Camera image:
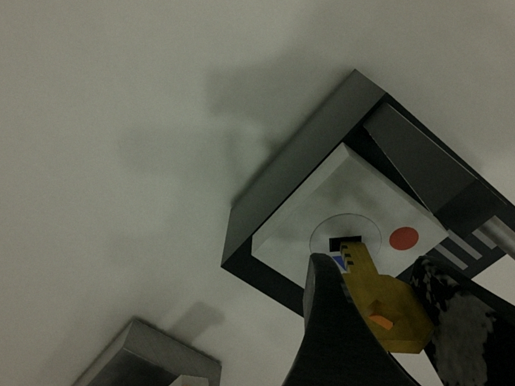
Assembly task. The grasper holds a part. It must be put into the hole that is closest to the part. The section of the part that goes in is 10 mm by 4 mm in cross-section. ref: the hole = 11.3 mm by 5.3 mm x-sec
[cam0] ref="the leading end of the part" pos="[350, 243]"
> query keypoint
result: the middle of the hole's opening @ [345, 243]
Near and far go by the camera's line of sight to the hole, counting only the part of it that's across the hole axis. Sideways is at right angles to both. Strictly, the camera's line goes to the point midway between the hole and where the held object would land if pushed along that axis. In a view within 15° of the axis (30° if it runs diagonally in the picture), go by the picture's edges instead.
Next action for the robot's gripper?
Swing the part's back end 5 deg away from the viewer, pivoting on its leading end. Twist it 8 deg anticlockwise, as seen from its back end. Move the part 2.2 mm to the left. Then slide it straight in.

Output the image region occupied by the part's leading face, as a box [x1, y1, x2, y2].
[339, 239, 362, 246]

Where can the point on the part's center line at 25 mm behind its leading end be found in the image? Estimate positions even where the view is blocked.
[365, 280]

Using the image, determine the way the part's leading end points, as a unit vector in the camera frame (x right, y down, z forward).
[0.05, -0.36, 0.93]

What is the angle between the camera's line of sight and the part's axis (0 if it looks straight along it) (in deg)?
33

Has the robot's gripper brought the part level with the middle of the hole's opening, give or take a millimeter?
yes

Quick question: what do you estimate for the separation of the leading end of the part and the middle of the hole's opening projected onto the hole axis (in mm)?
0.4

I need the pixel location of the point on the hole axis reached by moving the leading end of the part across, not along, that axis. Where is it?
[345, 244]

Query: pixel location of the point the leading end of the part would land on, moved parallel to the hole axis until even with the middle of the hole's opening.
[350, 242]
